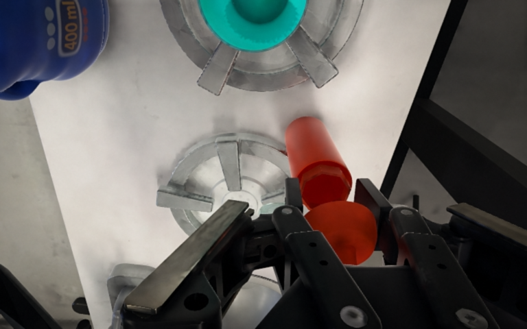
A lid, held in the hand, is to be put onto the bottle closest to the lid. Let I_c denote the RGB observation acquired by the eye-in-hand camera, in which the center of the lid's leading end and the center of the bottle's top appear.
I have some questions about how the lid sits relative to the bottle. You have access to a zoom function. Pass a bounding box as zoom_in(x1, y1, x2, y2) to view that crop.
zoom_in(260, 130, 420, 290)
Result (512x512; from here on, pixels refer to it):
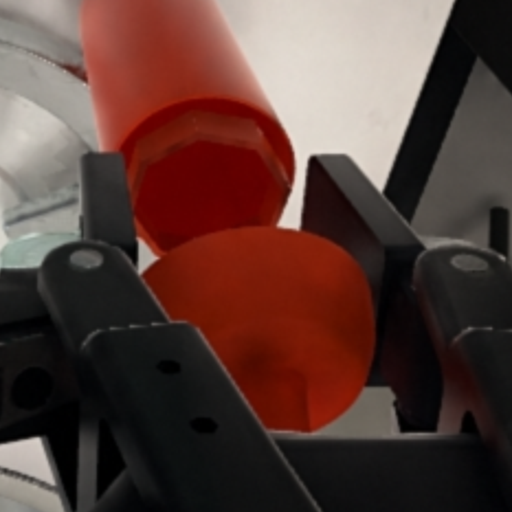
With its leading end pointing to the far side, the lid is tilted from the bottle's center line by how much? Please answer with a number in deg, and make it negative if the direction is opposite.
-8
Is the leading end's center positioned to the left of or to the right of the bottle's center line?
right
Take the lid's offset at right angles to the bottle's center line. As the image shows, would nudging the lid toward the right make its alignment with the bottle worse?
Yes
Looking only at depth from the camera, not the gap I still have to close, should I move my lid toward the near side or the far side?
Toward the far side.
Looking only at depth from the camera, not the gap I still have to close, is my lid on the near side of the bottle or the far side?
It's on the near side.
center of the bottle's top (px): [206, 202]
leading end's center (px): [242, 313]
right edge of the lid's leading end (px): [369, 290]
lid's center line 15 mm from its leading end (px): [263, 401]
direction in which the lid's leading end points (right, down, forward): [0.01, -0.61, 0.79]
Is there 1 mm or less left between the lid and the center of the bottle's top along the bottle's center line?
no
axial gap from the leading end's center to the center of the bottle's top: 34.6 mm
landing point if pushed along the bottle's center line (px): [209, 178]
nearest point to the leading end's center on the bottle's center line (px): [239, 340]
